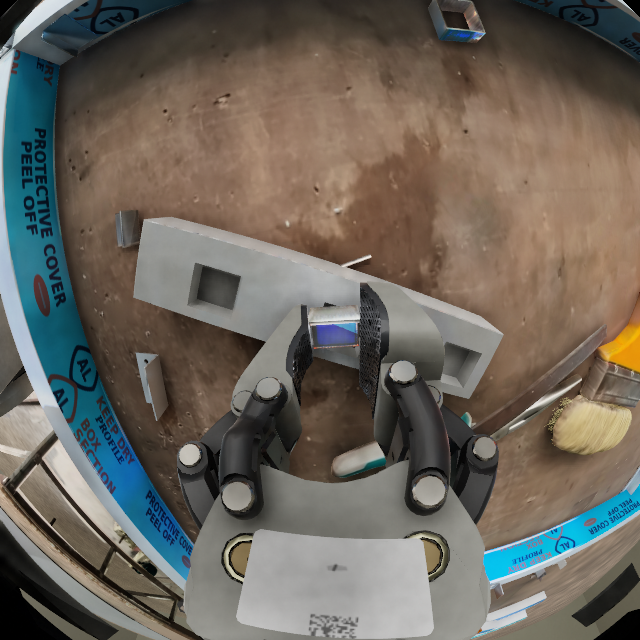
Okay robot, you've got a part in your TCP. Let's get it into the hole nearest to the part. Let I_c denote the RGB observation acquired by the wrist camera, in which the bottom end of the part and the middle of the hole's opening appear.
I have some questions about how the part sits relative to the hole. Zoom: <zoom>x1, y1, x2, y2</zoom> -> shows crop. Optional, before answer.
<zoom>290, 240, 440, 390</zoom>
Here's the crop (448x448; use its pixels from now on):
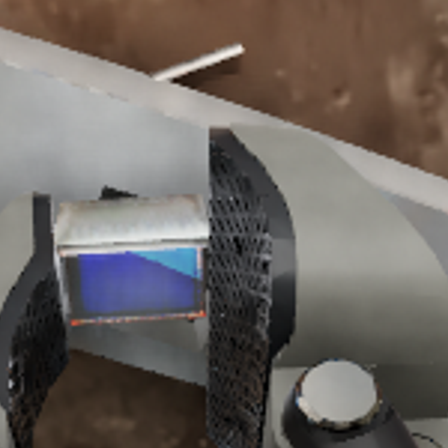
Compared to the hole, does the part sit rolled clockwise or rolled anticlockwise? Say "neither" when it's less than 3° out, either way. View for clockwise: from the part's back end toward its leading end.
anticlockwise
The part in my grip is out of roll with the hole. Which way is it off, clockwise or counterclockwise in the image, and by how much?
Counterclockwise, by 22°.
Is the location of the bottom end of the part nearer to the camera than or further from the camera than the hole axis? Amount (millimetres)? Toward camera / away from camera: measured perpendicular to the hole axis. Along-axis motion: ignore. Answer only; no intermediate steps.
3.3 mm nearer
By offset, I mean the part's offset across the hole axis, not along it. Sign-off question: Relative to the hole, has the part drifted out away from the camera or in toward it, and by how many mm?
In toward the camera, 3.3 mm
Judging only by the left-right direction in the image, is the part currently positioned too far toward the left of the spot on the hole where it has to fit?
Yes
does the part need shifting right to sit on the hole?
yes
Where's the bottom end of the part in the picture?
[134, 259]
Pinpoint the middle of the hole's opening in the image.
[154, 272]
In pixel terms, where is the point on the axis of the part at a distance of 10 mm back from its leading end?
[135, 281]
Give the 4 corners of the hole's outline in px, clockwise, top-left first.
[104, 185], [249, 231], [200, 353], [61, 312]
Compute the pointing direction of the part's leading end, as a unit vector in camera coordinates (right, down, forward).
[0.04, -0.30, 0.95]
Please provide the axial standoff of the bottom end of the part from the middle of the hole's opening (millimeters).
2.1
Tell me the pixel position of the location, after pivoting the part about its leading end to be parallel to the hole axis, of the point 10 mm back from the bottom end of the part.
[136, 284]
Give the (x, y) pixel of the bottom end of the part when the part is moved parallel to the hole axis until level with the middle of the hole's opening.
[134, 254]
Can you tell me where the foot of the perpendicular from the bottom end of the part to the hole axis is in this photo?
[154, 277]
